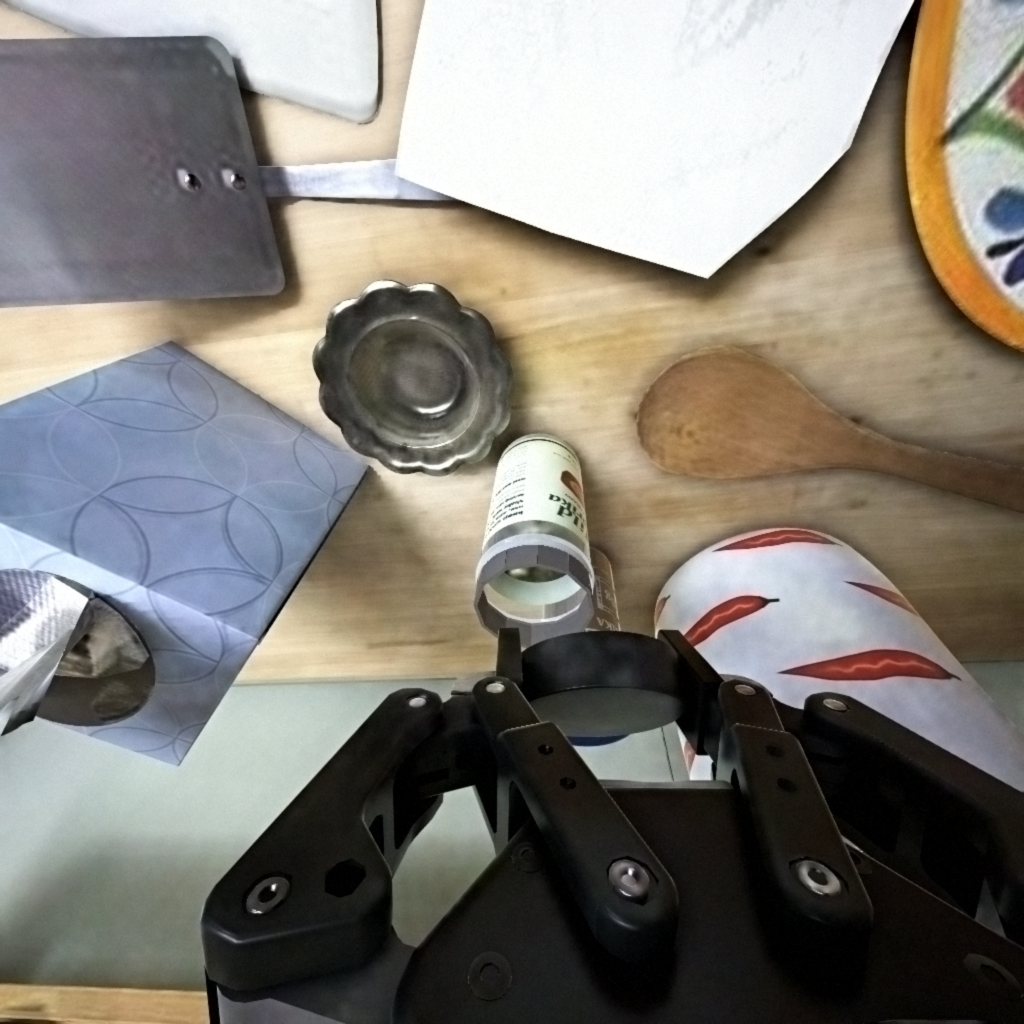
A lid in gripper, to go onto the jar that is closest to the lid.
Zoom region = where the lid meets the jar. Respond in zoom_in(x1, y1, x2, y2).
zoom_in(390, 500, 810, 920)
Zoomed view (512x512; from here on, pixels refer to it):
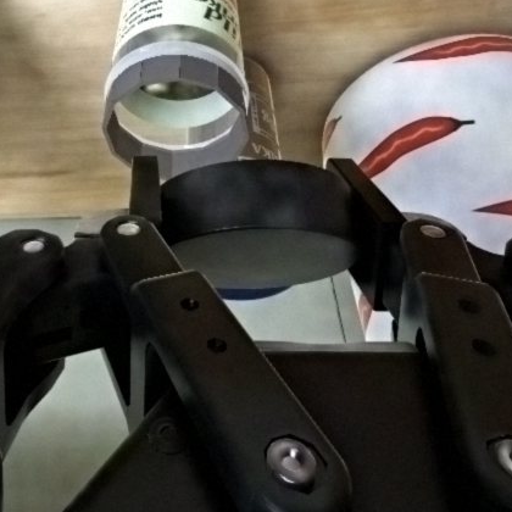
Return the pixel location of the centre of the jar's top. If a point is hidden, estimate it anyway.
[175, 133]
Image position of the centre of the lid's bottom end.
[248, 201]
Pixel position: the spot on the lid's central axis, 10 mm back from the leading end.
[252, 240]
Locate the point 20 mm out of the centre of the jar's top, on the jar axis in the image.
[173, 185]
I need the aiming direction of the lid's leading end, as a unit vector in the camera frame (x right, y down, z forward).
[0.00, -0.78, 0.63]
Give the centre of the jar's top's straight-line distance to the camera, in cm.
17.9 cm
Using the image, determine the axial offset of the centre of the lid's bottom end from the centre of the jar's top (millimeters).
27.8 mm
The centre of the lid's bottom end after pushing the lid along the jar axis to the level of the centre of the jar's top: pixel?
[240, 124]
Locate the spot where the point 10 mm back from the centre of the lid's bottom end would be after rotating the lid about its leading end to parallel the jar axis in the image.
[251, 234]
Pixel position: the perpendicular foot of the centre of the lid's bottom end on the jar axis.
[172, 209]
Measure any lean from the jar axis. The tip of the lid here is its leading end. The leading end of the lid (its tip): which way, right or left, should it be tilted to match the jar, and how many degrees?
Right, 2°
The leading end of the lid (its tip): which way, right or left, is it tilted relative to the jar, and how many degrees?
Left, 2°
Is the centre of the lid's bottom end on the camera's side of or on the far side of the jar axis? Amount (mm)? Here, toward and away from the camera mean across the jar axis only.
Camera's side, 3.5 mm
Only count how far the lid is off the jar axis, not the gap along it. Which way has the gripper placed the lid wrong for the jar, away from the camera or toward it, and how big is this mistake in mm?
Toward the camera, 3.5 mm.
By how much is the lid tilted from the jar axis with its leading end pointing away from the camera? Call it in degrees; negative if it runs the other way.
-17
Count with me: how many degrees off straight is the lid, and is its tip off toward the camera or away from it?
17 degrees, toward the camera.
